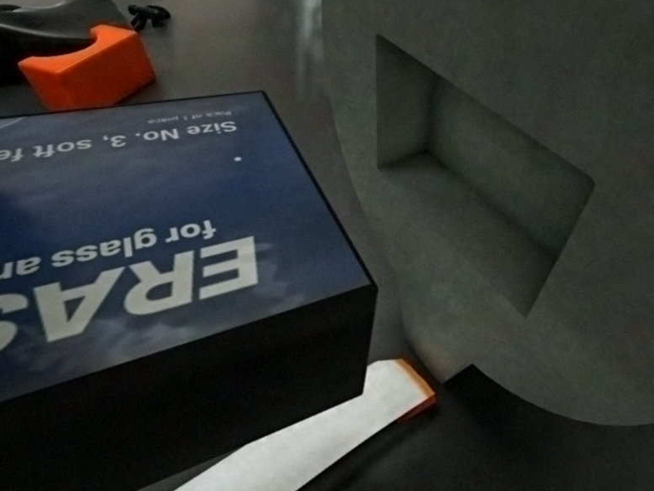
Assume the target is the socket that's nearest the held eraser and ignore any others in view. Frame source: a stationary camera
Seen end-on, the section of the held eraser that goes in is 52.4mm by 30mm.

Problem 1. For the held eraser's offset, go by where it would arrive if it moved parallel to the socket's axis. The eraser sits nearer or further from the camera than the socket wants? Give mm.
Further, 1.0 mm.
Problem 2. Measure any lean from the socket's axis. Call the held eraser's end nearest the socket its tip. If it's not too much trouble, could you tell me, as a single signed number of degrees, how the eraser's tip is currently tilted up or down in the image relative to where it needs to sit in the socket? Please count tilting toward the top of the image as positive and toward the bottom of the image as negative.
-10°
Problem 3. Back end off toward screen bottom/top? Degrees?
Toward screen top, 10°
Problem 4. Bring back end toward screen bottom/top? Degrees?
Toward screen bottom, 10°
